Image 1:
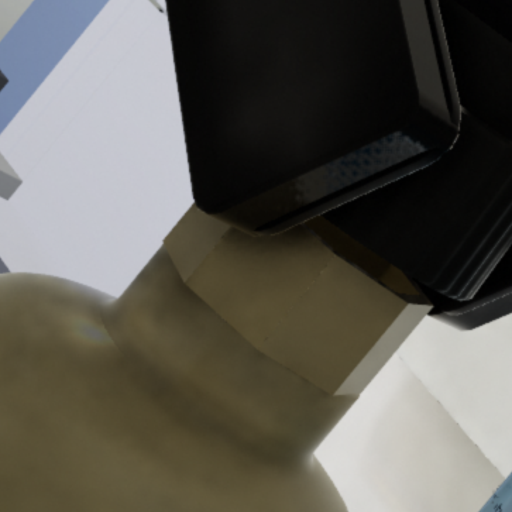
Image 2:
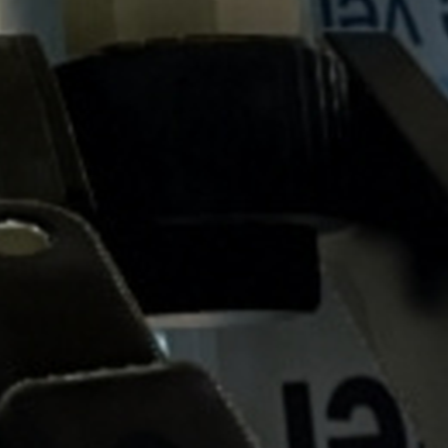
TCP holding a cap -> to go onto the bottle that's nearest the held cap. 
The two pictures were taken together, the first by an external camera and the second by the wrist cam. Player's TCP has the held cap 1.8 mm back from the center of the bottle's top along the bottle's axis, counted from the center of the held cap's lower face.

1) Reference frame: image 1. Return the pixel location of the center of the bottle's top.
(336, 229)
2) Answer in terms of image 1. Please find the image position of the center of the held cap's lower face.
(344, 211)
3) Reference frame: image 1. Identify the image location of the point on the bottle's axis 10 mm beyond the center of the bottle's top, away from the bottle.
(408, 142)
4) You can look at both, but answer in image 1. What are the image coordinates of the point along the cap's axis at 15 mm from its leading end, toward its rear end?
(444, 74)
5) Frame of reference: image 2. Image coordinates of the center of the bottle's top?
(191, 53)
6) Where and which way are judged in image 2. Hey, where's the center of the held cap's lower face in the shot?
(185, 73)
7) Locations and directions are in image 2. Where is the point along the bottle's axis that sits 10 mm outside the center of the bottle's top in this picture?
(202, 170)
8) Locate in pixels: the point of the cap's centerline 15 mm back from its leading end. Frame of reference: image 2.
(201, 250)
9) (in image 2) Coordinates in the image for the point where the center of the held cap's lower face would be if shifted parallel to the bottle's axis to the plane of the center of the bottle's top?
(183, 53)
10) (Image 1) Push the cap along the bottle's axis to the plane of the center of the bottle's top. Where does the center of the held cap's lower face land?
(331, 226)
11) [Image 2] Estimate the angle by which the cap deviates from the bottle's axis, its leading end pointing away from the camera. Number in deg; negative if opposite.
3
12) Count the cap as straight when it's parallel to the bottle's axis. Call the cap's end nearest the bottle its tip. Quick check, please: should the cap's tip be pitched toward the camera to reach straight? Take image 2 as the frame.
Yes
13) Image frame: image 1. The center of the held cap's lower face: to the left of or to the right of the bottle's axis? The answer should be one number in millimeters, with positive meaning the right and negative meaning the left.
-0.5
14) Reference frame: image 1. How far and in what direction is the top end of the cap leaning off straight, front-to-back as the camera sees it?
2° away from the camera
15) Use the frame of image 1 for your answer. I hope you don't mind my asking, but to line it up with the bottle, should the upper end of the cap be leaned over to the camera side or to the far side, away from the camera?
Camera side
